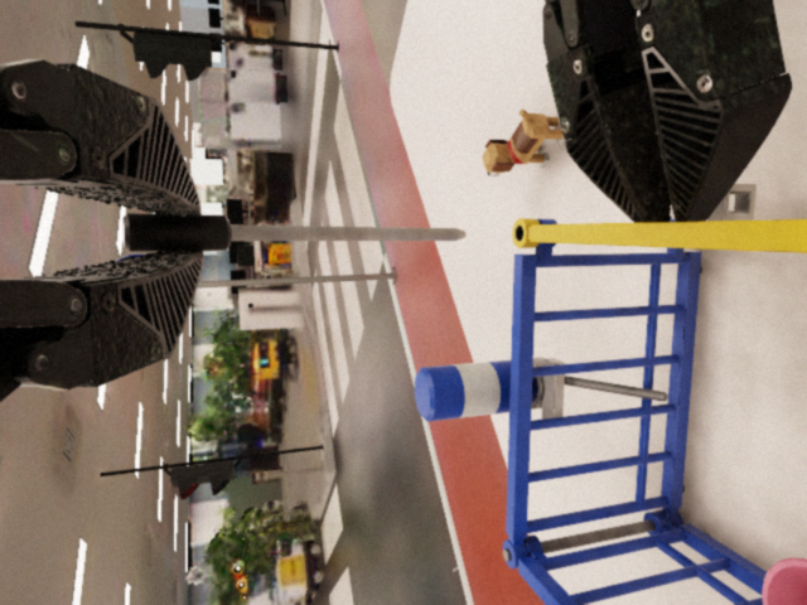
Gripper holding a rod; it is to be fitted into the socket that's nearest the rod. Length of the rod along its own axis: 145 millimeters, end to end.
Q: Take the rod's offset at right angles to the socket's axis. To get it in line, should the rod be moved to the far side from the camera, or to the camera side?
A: To the camera side, 9 mm.

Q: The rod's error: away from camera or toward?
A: Away from the camera.

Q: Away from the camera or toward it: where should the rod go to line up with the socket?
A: Toward it

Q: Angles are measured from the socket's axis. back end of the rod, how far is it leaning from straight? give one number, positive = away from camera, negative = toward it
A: -13°

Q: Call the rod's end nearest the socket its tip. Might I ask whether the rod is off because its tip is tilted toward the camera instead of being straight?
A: No
